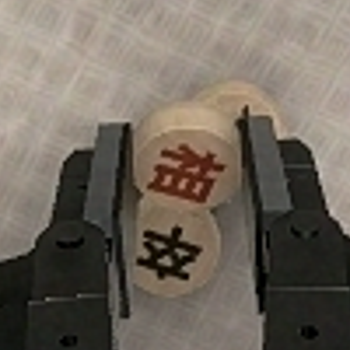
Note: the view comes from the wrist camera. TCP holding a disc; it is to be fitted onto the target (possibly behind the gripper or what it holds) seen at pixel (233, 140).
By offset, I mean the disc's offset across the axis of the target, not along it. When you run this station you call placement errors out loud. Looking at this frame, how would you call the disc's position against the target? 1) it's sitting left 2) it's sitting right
1
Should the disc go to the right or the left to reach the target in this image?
The right
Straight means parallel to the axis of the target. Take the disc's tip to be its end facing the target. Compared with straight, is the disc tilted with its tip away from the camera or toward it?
It's tilted with its tip toward the camera.
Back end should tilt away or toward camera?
toward
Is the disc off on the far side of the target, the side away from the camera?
No
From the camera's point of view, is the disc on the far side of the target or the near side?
The near side
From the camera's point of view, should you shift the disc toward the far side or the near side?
The far side
